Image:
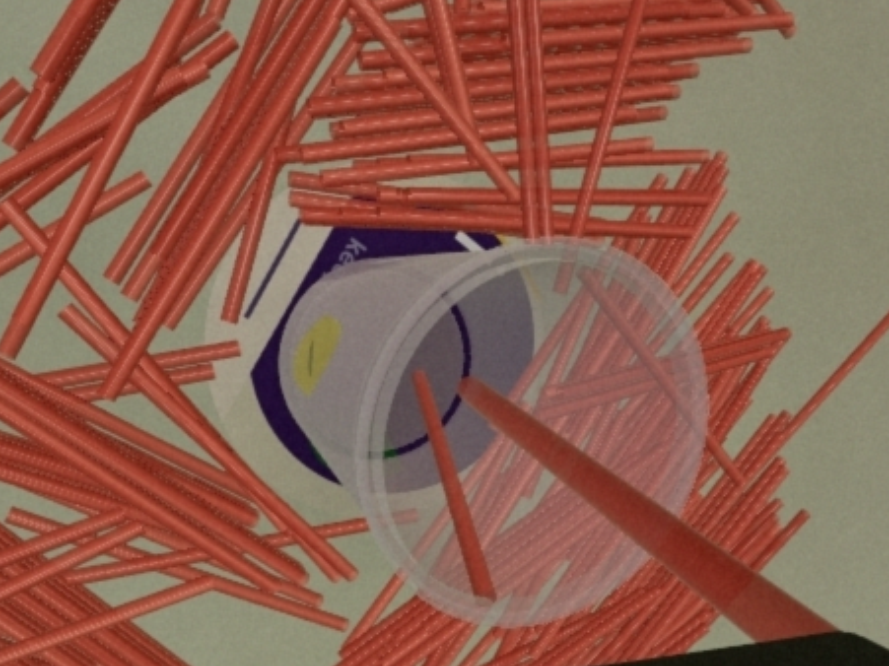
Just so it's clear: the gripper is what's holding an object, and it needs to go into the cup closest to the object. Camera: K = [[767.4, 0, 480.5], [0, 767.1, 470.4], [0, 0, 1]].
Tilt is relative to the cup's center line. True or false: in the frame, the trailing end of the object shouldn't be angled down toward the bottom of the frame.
True
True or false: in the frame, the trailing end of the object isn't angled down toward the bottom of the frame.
False
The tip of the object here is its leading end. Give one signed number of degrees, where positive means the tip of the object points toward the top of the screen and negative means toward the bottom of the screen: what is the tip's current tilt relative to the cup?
5
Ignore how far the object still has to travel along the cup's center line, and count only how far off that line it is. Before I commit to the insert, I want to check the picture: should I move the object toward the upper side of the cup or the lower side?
Move it toward the lower side in the picture.
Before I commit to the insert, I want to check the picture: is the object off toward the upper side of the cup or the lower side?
It's off toward the upper side in the picture.
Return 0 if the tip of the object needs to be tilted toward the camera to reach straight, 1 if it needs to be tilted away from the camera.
0
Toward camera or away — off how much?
27.8 mm toward the camera.
